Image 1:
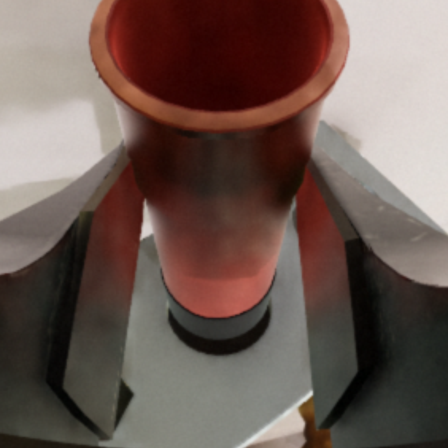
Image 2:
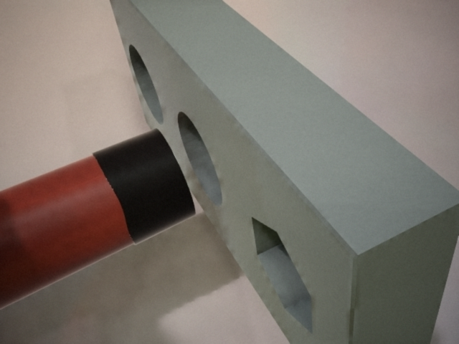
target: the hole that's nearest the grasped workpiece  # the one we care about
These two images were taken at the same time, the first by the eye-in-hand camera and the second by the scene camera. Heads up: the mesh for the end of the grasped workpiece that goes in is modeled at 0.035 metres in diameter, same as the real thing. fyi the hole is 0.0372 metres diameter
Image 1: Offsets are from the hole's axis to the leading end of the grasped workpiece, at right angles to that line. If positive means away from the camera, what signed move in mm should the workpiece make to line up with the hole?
-1.7 mm
